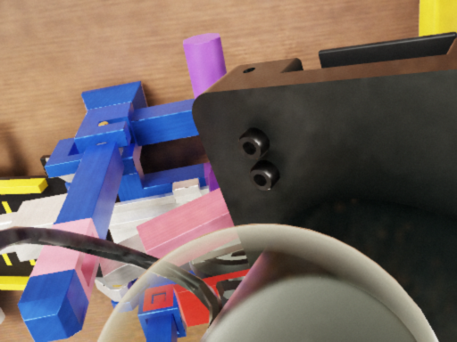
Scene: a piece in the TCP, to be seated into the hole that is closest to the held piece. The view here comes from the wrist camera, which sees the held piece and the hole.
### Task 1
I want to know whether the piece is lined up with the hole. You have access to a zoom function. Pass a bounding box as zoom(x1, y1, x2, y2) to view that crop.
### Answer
zoom(0, 92, 250, 342)
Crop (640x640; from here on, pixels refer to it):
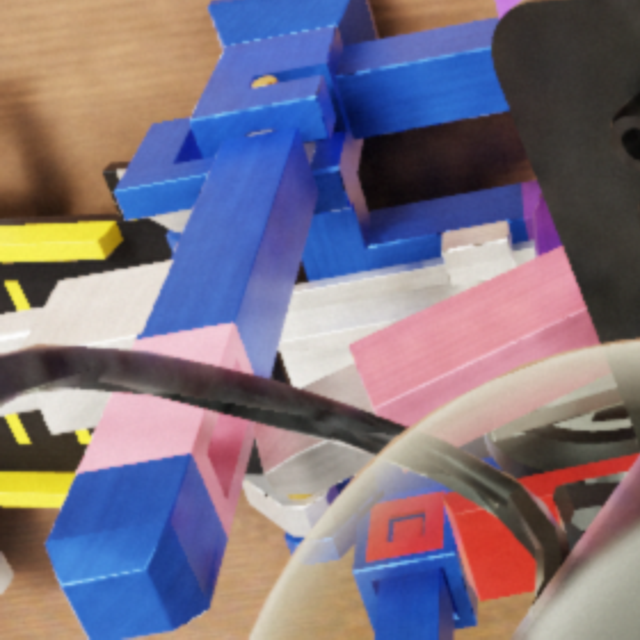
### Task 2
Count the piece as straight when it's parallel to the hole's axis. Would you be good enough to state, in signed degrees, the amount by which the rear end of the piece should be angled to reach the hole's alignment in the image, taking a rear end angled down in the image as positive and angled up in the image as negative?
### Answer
+15.3°
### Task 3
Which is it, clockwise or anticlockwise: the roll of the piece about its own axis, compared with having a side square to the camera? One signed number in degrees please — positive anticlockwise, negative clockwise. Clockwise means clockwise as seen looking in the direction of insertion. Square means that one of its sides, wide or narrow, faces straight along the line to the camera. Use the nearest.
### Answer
35.5
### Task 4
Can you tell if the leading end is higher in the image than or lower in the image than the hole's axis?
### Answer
Lower
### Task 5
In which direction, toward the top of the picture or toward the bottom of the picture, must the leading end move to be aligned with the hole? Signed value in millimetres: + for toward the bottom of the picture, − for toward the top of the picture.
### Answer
-4.4
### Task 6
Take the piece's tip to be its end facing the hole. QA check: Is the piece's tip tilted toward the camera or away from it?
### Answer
The tip is tilted 9.8° toward the camera.
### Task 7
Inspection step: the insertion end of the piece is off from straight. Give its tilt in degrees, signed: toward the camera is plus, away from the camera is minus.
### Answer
9.8°
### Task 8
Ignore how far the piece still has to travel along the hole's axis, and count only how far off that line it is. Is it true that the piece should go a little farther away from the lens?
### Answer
No
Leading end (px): [263, 460]
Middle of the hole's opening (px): [230, 426]
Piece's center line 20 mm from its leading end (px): [428, 382]
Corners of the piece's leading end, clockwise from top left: [249, 420], [265, 448], [278, 502], [262, 474]
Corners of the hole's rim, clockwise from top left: [233, 358], [251, 403], [226, 499], [206, 451]
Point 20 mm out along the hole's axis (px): [409, 393]
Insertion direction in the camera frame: [-0.98, 0.18, 0.02]
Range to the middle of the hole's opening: 14.4 cm
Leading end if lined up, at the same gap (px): [249, 422]
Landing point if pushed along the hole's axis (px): [244, 464]
